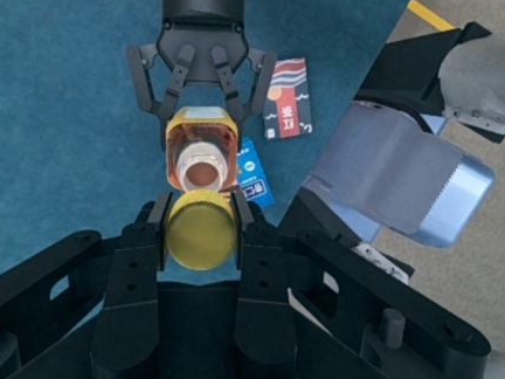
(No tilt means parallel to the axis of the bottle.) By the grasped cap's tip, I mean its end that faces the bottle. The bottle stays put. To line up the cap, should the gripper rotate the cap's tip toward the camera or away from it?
Rotate the tip 4° toward the camera.

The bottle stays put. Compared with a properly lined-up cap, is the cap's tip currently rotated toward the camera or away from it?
The tip is rotated 4° away from the camera.

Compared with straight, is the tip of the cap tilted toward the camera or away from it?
The tip is tilted 4° away from the camera.

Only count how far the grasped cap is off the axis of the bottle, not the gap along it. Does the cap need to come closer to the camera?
Yes.

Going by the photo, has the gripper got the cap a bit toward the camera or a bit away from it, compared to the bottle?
A bit away from the camera, 9.5 mm.

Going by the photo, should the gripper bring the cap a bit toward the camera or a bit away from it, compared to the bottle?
A bit toward the camera, 9.5 mm.
